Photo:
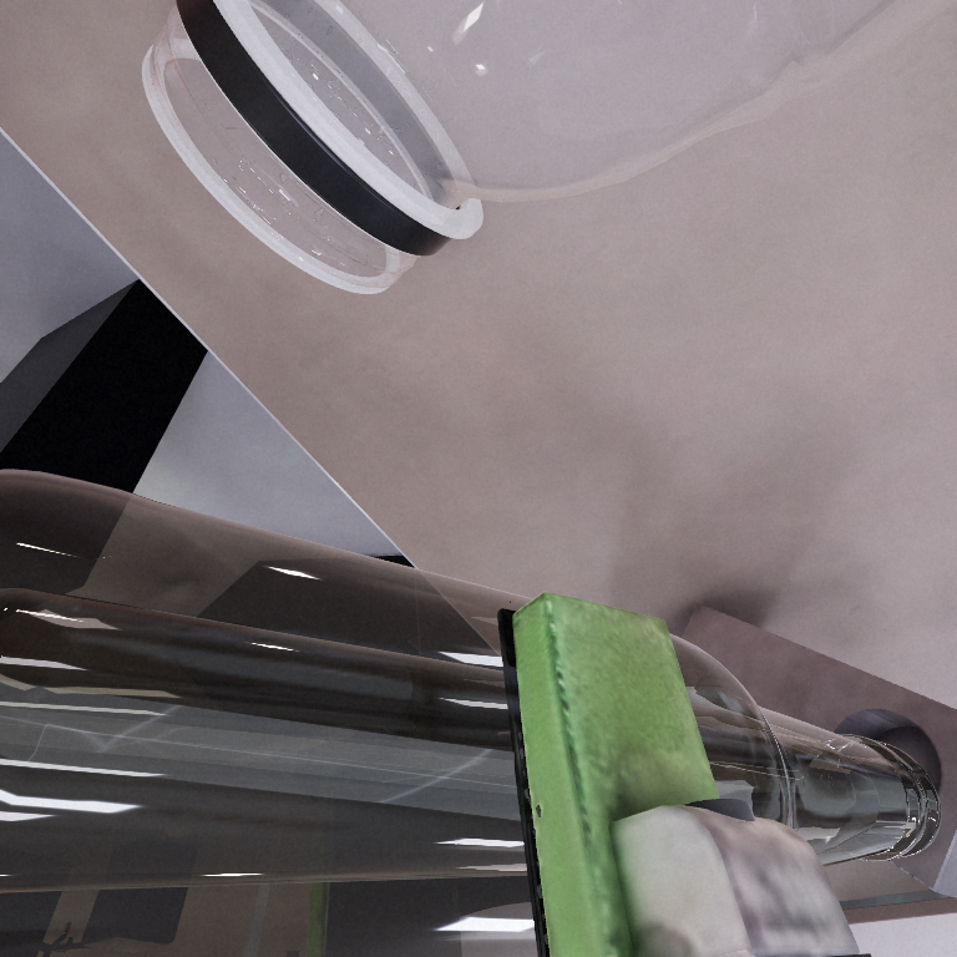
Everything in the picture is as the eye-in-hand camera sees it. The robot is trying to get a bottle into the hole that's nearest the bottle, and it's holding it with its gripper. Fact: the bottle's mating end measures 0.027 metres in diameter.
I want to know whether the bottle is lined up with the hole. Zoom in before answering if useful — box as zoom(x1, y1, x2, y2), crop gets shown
zoom(607, 607, 957, 957)
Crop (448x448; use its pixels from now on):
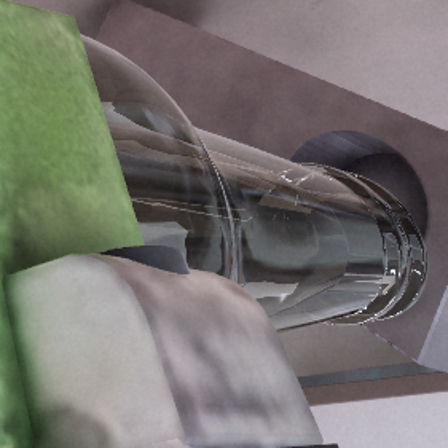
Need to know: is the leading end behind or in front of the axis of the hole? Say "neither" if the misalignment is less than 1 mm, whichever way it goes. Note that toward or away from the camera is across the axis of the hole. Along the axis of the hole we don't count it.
in front
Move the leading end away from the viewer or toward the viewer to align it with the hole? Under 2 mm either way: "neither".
away
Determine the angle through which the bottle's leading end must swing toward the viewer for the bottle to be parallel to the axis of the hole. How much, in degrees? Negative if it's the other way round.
3
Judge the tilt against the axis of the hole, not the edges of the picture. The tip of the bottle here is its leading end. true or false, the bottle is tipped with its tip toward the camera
false
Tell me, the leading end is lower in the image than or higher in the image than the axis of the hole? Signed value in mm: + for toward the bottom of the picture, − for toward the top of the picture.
7.5
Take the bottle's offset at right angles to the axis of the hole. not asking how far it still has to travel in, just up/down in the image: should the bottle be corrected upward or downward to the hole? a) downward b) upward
b
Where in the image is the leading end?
[355, 243]
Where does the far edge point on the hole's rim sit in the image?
[284, 173]
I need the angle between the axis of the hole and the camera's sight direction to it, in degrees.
26°
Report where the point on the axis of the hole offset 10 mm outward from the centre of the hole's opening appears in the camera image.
[324, 188]
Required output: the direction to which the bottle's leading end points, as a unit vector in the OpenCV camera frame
[0.81, 0.30, 0.50]
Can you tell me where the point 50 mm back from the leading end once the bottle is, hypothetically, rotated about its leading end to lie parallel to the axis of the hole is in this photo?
[205, 183]
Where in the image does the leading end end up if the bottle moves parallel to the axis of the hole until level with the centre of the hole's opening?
[367, 248]
